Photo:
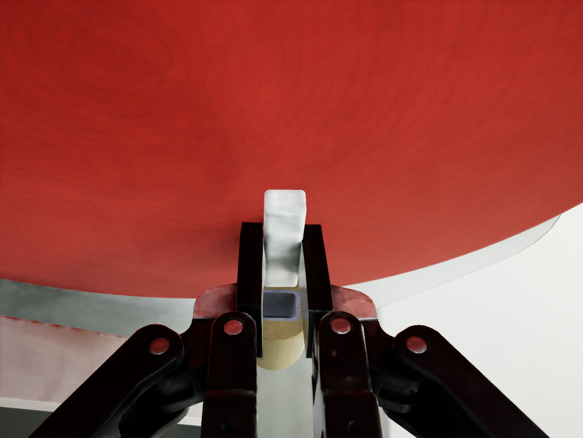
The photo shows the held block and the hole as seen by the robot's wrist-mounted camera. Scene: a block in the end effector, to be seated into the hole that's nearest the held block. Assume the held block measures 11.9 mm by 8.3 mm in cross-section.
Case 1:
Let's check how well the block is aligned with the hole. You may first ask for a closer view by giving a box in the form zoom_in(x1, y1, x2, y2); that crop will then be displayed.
zoom_in(180, 190, 350, 360)
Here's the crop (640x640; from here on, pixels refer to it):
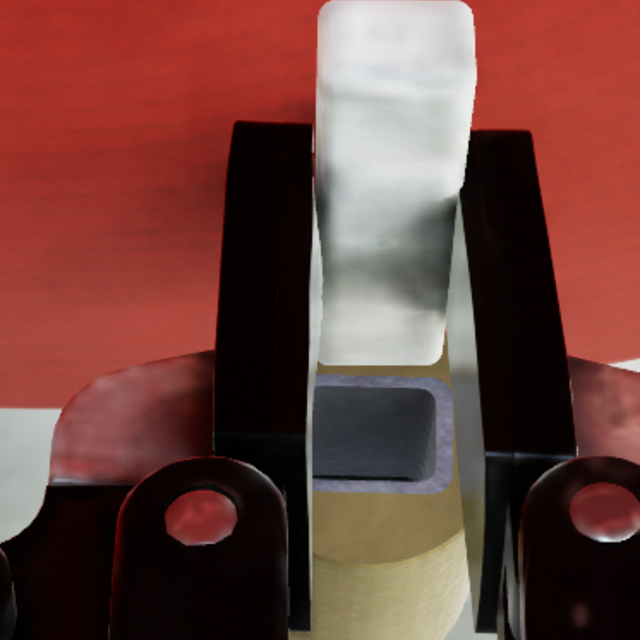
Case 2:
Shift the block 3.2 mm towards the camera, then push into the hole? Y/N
No. Tilt the block's back end 4.6 degrees towards the camera, pivoting on its leading end. Then make that move, and slide it straight in.
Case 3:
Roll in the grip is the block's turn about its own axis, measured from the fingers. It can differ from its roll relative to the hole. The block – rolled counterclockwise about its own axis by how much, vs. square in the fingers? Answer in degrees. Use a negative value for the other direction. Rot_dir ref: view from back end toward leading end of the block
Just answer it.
0.6
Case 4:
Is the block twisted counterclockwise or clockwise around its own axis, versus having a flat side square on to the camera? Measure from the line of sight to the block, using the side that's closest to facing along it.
Counterclockwise
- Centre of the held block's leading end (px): [376, 330]
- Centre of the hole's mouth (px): [369, 433]
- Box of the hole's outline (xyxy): [300, 385, 436, 482]
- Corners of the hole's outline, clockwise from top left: [303, 385], [436, 388], [436, 482], [300, 479]
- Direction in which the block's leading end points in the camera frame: [-0.05, 0.55, 0.83]
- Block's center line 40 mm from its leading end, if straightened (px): [397, 128]
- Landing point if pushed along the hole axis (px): [369, 402]
